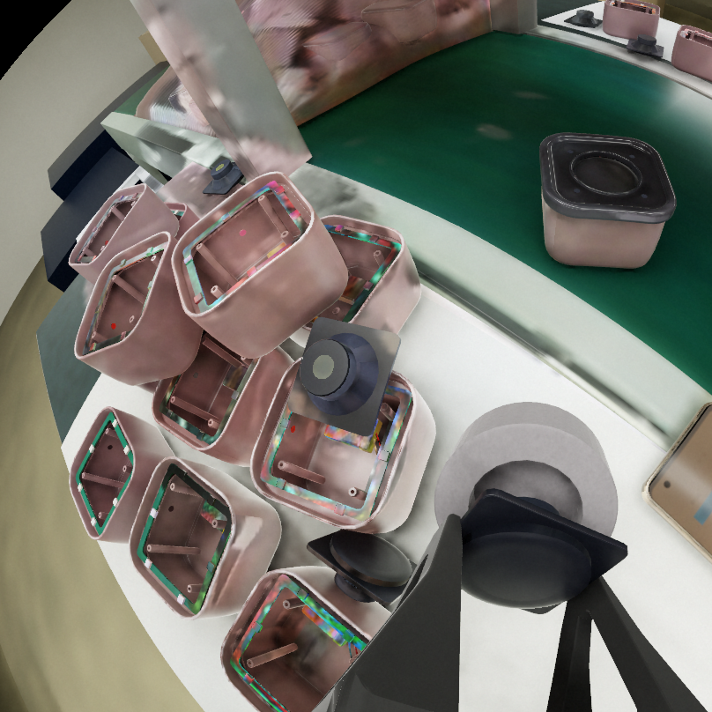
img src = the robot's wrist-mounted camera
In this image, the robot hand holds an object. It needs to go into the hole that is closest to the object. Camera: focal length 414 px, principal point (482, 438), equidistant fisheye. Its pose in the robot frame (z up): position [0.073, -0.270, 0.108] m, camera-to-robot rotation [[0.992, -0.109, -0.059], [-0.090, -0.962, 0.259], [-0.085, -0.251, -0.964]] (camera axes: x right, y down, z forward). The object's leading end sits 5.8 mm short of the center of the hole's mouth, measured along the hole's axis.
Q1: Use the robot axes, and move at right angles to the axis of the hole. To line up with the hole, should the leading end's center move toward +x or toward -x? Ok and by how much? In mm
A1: 0.3 mm +x
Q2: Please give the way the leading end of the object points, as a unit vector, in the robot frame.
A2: [0.14, 0.79, -0.60]
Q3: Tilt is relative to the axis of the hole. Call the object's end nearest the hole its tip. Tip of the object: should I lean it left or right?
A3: Right.
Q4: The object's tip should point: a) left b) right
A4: b
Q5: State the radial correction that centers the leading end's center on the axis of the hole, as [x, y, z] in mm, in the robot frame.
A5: [0.3, 0.0, 0.0]
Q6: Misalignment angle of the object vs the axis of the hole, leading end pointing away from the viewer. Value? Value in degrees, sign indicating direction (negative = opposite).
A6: -18.8
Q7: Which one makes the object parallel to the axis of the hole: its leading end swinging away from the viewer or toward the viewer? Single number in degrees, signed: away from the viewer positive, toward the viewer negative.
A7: 18.8
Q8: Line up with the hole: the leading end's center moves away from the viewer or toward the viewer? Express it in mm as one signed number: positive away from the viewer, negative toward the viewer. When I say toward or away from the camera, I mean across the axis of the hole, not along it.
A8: 0.0
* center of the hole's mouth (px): (525, 513)
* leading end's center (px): (523, 521)
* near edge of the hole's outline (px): (530, 460)
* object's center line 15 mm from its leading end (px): (521, 554)
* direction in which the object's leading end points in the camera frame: [0.11, -0.62, 0.77]
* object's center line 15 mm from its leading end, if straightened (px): (521, 544)
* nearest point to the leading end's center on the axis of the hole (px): (524, 521)
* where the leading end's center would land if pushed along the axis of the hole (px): (524, 513)
